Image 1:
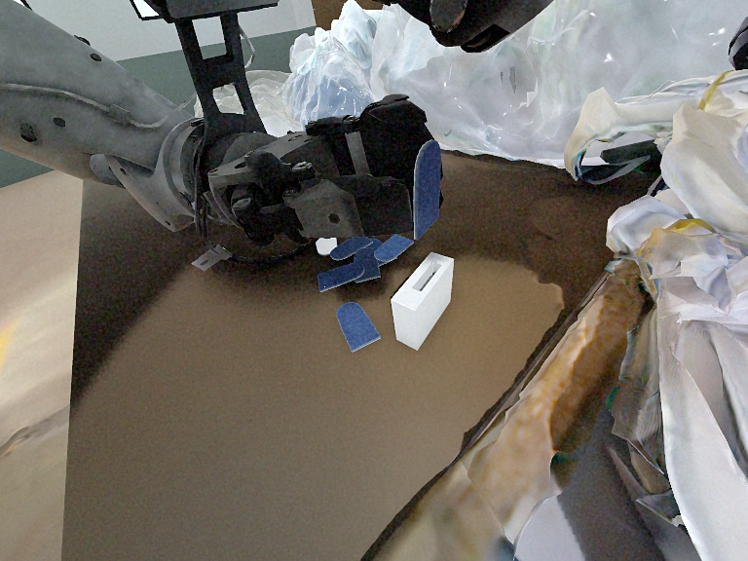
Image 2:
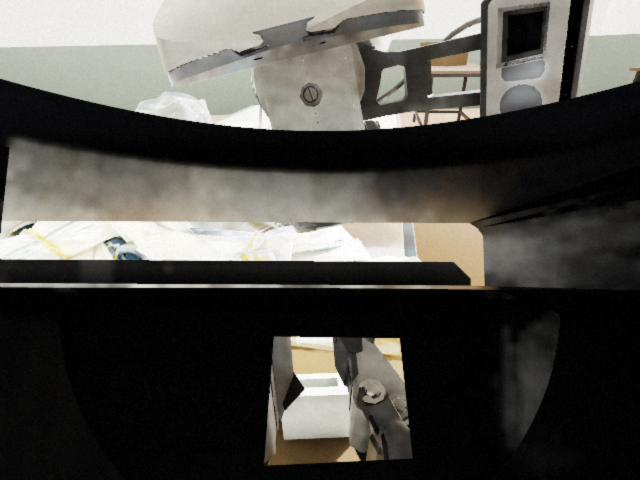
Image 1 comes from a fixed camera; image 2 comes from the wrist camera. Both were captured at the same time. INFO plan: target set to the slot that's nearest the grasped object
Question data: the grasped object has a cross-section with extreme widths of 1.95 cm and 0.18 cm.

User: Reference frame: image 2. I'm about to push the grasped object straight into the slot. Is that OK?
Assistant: Yes. It's lined up and straight, so guide it straight in.
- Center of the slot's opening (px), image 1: [427, 276]
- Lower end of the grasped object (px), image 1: [426, 228]
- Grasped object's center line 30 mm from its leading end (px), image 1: [428, 161]
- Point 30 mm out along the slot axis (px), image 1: [427, 228]
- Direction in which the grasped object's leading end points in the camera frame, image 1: [0.13, 0.69, 0.71]
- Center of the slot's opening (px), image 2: [316, 382]
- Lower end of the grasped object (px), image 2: [315, 341]
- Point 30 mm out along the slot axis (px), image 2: [314, 342]
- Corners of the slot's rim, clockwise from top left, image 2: [294, 379], [337, 377], [338, 386], [294, 388]
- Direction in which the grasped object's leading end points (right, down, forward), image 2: [0.01, 0.89, 0.46]
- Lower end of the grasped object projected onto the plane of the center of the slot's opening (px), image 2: [316, 383]
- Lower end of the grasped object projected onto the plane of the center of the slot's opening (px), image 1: [426, 276]

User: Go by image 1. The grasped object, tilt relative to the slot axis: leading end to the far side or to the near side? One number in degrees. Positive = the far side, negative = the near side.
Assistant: 1
